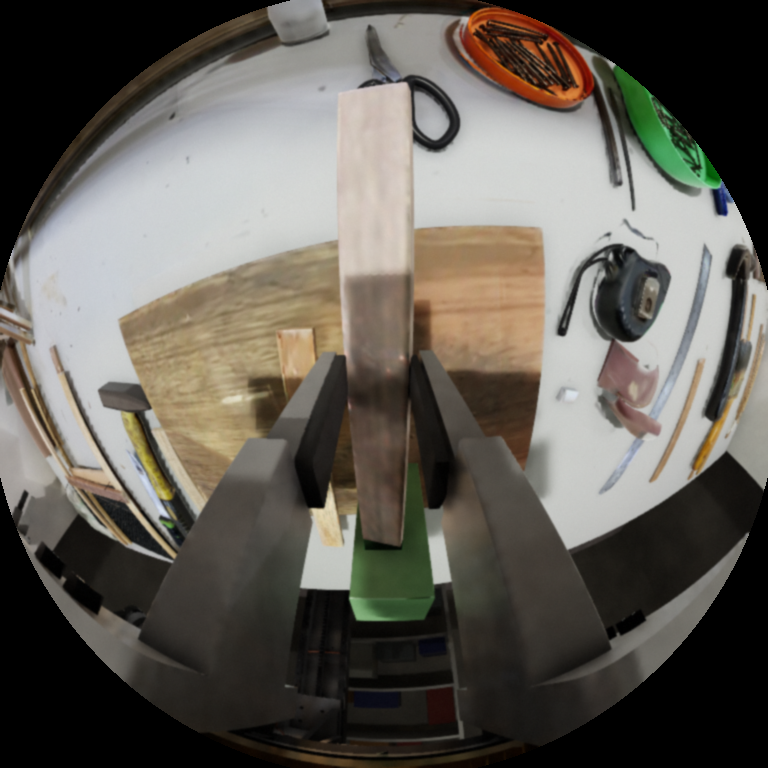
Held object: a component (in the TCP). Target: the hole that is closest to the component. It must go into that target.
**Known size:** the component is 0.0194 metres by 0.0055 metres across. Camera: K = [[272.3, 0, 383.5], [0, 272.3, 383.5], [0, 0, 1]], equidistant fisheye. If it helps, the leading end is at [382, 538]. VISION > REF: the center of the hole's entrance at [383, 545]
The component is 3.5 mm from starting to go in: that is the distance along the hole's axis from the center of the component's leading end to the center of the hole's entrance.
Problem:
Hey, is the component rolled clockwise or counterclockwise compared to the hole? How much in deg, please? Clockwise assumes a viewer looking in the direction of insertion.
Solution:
clockwise, 15°
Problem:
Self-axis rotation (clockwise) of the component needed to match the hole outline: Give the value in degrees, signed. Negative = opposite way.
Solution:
-15
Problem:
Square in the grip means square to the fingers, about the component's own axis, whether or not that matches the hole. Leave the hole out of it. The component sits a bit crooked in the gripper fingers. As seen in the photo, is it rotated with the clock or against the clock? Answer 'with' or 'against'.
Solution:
with
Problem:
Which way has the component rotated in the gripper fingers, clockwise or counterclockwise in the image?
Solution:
Clockwise
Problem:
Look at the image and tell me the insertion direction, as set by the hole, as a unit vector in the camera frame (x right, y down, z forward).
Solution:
[0.00, 0.90, 0.44]
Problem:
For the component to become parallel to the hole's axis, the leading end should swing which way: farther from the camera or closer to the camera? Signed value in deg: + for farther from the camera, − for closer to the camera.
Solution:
0
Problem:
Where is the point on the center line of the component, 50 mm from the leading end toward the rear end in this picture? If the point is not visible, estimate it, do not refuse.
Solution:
[380, 471]
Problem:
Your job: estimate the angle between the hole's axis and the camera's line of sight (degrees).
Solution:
30°
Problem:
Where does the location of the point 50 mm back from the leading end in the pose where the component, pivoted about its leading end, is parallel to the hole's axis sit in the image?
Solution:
[382, 470]
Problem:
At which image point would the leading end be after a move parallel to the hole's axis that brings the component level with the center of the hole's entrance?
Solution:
[382, 542]
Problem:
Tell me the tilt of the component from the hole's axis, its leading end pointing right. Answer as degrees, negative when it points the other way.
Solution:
1
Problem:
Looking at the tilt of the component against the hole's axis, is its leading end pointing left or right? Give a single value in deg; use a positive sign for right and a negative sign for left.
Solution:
1
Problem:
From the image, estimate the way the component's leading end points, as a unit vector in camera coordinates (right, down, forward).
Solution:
[0.01, 0.90, 0.45]
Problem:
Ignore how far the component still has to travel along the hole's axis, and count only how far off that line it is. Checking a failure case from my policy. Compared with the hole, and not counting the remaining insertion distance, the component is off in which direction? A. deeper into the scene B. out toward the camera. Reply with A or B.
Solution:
A
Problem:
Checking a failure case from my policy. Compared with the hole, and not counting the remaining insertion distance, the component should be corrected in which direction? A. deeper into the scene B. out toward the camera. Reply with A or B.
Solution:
B
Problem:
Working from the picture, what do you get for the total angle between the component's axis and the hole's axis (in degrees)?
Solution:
1°
